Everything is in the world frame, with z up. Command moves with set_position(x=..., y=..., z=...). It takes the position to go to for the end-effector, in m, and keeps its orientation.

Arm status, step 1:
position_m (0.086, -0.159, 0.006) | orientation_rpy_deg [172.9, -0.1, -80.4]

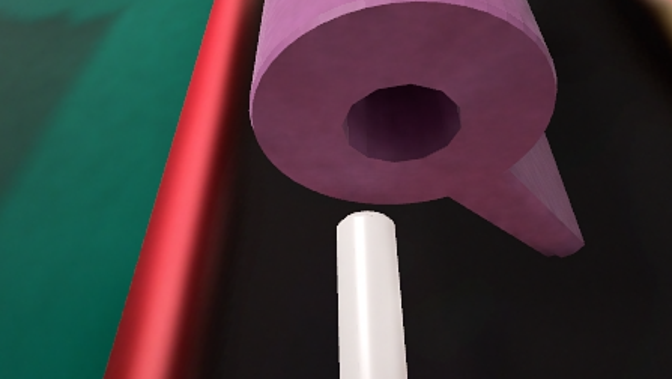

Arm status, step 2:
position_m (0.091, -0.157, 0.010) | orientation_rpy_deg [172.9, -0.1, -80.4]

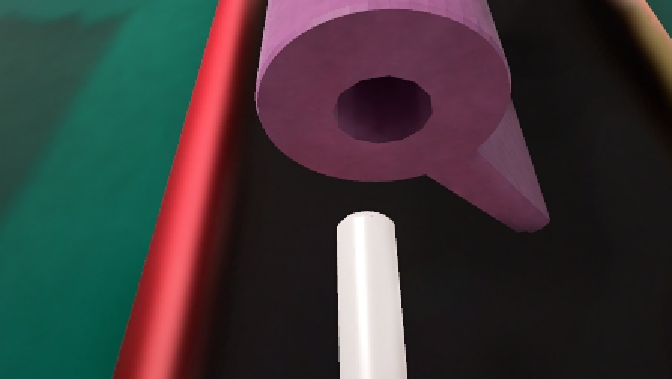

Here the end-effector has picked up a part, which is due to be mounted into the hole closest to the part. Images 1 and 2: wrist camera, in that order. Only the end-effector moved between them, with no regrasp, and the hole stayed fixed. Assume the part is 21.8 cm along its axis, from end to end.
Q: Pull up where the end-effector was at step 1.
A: (0.086, -0.159, 0.006)
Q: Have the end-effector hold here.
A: set_position(x=0.091, y=-0.157, z=0.010)
